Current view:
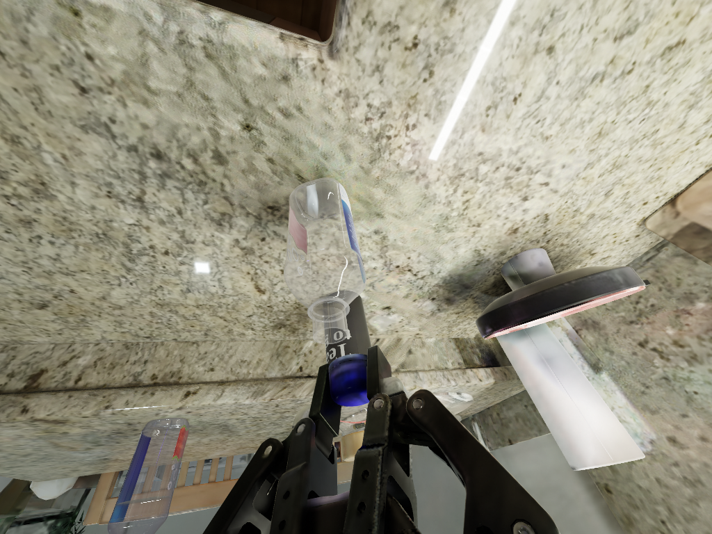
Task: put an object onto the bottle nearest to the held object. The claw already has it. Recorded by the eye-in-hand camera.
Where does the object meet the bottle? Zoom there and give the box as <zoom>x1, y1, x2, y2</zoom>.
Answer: <zoom>280, 290, 410, 420</zoom>
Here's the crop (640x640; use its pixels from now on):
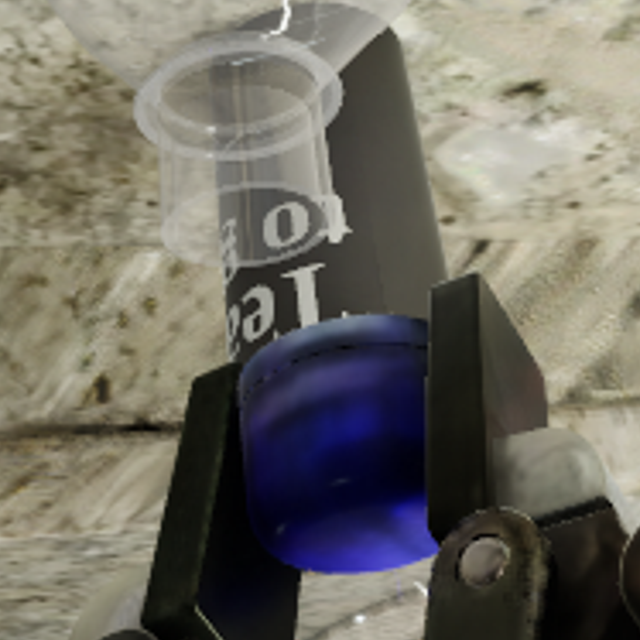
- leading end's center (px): [354, 373]
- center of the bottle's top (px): [249, 226]
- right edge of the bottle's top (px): [336, 214]
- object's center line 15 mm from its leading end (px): [368, 490]
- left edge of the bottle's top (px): [160, 239]
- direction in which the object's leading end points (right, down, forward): [-0.12, -0.66, 0.74]
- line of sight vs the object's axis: 63.4°
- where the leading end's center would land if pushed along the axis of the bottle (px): [331, 211]
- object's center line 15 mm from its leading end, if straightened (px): [371, 493]
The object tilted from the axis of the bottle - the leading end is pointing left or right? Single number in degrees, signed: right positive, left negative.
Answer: +1.4
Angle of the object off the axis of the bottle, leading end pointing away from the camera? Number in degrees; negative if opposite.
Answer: +5.4
